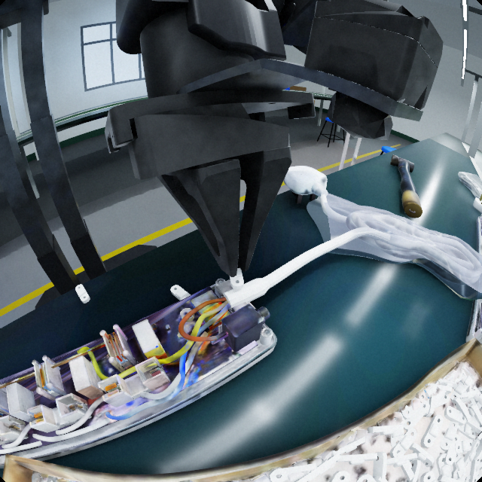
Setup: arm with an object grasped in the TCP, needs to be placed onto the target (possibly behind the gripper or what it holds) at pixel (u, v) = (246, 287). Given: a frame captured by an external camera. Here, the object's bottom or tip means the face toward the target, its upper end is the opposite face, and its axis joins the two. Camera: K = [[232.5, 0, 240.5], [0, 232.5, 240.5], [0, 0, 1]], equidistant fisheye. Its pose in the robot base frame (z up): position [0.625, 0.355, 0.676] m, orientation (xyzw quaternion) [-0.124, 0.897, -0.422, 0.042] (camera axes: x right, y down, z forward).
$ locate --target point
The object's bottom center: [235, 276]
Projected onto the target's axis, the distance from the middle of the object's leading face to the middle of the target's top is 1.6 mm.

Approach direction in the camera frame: [-0.03, 0.77, 0.64]
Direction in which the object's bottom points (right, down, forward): [-0.04, 0.75, 0.66]
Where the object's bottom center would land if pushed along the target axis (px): [235, 277]
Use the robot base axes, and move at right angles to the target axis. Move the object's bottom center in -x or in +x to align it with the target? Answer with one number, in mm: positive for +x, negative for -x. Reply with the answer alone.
-8.6
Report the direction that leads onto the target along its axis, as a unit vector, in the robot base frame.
[0.00, 0.00, -1.00]
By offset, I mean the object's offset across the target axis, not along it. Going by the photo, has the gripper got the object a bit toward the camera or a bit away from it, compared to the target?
A bit away from the camera, 7.8 mm.
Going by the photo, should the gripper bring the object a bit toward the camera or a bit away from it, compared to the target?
A bit toward the camera, 7.8 mm.
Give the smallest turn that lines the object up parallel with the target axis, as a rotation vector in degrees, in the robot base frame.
[1, 1, 0]
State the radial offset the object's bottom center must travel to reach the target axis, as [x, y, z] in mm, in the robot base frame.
[-8.6, 6.0, 0.0]
